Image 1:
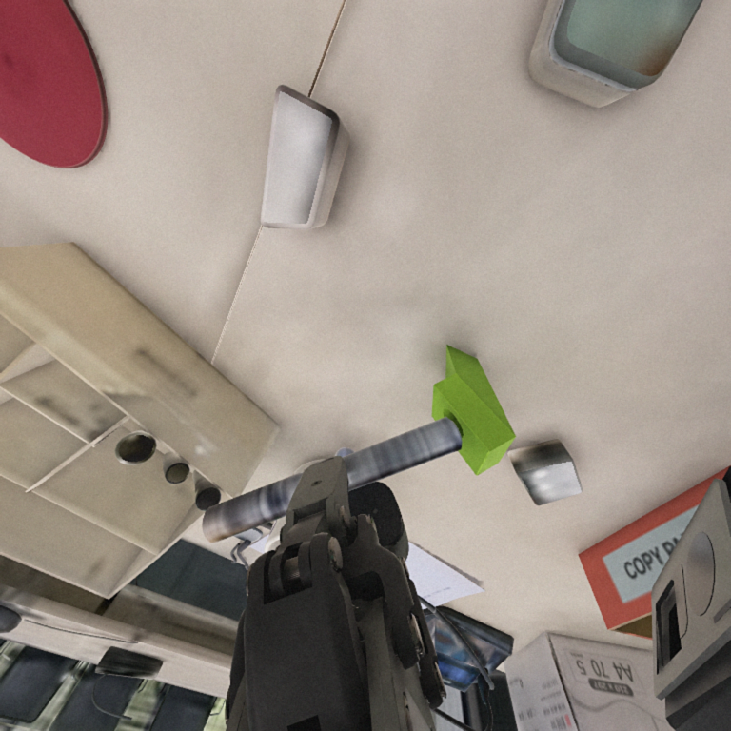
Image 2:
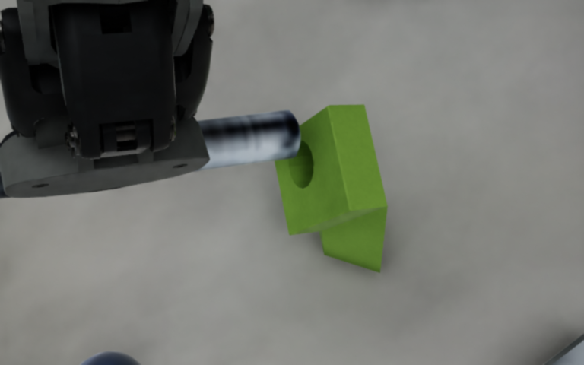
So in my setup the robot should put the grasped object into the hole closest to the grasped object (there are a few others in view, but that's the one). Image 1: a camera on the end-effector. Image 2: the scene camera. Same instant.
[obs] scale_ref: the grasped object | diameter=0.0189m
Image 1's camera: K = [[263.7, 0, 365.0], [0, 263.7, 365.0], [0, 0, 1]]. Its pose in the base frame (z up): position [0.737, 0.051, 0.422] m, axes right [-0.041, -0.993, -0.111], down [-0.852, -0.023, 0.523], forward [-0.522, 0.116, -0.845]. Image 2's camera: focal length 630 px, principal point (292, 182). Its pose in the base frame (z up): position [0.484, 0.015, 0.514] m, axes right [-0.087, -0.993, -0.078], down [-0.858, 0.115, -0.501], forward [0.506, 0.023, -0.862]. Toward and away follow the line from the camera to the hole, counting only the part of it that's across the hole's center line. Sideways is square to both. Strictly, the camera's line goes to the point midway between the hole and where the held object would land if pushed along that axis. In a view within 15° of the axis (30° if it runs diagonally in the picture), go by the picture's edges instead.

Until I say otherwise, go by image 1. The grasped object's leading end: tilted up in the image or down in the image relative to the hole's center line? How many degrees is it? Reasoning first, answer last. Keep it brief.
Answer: Leading end at (455, 431)
50 mm back along its center line: (372, 463)
If it were straight, that would be at (377, 475)
The difference has a component of 13.0 px up in the image
At about 1.97 px/mm, that's 13.0 / 1.97 = 6.6 mm
Its tail end leans asin(6.6 / 50) = 8° that way, so its leading end points down in the image
Answer: Down, 8°
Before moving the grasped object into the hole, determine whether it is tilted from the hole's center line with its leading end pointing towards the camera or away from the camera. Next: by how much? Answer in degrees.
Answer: Towards, 4°
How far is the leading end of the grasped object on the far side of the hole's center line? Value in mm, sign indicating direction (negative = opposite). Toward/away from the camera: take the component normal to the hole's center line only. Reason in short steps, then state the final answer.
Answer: Image 1: leading end at (455, 431), hole at (452, 423)
Image 2: leading end at (294, 133), hole at (300, 164)
Let g be the gap along the axis, d the offset away from image 1's camera, and s the offset downward in image 1
s ≈ 5.0 mm
In image 1 it looks 1.0 mm out along the axis: 0.94 g + 0.33 d - 0.01 s = 1.0
In image 2 it looks -12.1 mm across the axis (down is positive): 1.0 d + 0.08 s = -12.1
Solving: g = 5.5 mm, d = -12.5 mm
Answer: -12.5
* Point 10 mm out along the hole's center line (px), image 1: (438, 430)
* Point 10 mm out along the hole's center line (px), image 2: (279, 165)
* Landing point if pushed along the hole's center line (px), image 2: (306, 133)
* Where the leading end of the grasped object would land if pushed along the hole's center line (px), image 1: (464, 427)
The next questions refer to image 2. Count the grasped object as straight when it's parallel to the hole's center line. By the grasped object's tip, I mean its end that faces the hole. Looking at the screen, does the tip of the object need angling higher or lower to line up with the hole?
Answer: Lower
